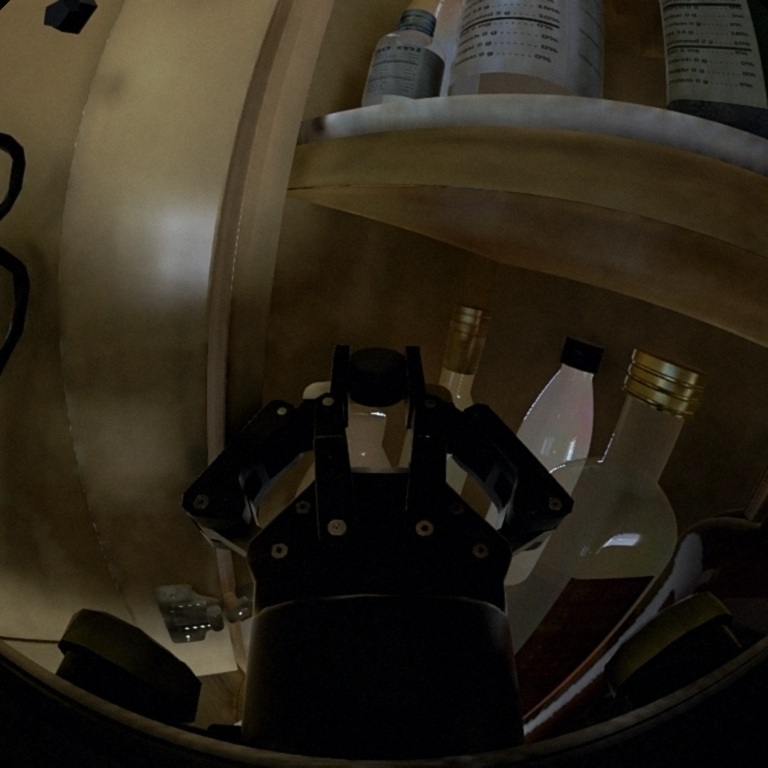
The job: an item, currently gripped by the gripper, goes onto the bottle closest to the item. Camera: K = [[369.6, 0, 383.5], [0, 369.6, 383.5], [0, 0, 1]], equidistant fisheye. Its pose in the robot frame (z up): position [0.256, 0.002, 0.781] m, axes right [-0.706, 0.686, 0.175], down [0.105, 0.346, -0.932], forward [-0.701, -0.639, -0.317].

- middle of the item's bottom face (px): [376, 391]
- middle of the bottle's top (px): [363, 413]
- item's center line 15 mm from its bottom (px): [377, 365]
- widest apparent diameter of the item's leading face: 58 px
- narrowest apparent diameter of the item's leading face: 29 px
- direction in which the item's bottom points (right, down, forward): [-0.04, 0.87, 0.49]
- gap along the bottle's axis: 13 mm
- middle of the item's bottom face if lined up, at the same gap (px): [367, 390]

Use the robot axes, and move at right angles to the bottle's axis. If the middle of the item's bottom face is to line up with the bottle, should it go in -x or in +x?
+x

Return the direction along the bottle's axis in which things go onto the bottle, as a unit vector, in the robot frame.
[0.00, 0.00, -1.00]

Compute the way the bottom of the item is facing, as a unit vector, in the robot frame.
[-0.23, -0.04, -0.97]

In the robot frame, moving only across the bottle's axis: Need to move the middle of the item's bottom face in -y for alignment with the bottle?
yes

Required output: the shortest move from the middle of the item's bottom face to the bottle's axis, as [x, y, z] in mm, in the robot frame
[3.5, -3.2, 0.0]

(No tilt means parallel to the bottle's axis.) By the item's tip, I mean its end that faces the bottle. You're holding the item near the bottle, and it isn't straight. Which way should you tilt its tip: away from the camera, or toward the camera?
toward
